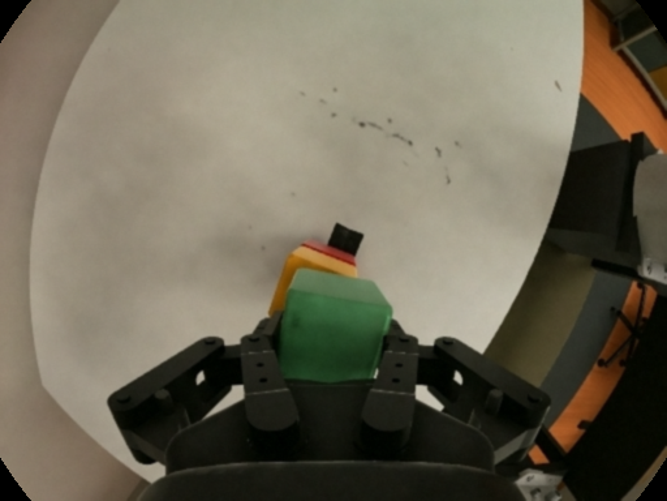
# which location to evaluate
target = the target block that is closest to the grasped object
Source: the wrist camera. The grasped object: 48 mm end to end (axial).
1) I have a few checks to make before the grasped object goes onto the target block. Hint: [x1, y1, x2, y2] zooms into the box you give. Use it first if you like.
[240, 200, 460, 420]
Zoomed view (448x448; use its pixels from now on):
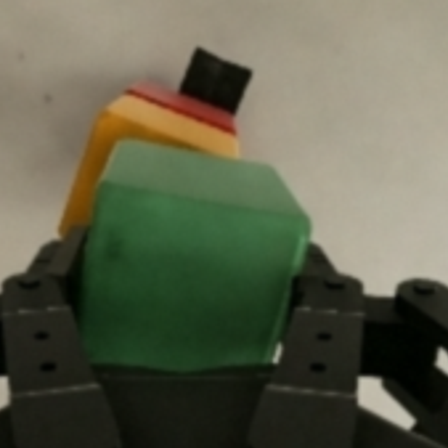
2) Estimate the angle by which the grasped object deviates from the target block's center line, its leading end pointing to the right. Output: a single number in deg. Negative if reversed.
-5
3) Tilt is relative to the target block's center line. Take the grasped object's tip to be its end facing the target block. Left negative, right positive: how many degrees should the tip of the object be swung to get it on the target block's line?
5°
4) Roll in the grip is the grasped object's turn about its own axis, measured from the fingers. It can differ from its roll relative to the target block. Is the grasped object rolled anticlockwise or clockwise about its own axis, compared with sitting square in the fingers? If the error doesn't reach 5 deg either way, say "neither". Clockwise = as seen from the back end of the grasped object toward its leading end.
Clockwise
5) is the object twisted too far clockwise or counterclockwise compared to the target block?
counterclockwise
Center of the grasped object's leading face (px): (183, 225)
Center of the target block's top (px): (144, 206)
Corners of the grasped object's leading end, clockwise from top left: (118, 135), (276, 165), (241, 304), (94, 280)
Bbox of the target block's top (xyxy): [54, 109, 242, 293]
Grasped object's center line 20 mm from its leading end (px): (184, 252)
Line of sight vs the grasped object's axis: 21 deg
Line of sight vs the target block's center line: 20 deg
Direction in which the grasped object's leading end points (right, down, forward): [-0.03, -0.15, 0.99]
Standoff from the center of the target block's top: 7.5 mm
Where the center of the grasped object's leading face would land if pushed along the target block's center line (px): (184, 217)
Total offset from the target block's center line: 13.2 mm
